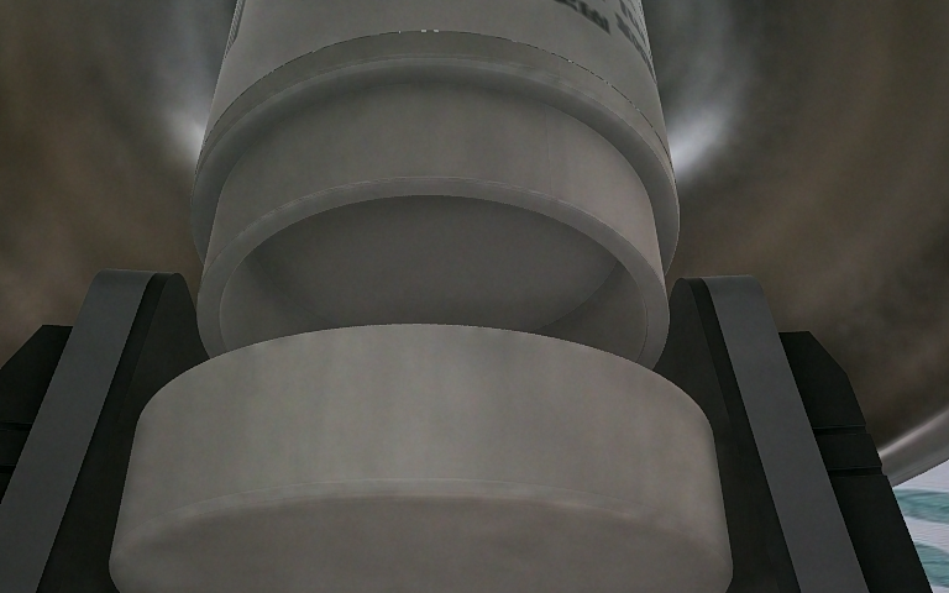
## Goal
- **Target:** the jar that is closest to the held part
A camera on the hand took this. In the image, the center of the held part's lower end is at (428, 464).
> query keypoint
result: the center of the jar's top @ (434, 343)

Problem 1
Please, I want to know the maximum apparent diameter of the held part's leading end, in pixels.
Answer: 577

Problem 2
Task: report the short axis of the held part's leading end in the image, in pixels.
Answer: 227

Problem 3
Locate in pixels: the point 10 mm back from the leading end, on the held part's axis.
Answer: (425, 574)

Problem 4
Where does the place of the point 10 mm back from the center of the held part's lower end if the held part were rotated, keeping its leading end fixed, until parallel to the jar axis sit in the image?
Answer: (425, 570)

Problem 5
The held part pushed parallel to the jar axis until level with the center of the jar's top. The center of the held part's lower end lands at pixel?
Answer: (430, 379)

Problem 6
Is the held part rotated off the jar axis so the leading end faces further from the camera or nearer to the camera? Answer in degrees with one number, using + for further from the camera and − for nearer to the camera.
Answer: -6

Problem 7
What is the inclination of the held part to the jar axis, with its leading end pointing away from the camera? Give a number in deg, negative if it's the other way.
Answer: -6

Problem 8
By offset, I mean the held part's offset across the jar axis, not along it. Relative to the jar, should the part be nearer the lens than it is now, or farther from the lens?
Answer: Nearer

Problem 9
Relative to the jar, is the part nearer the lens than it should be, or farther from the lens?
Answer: Farther

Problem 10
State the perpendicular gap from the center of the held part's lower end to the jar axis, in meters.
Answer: 0.0061
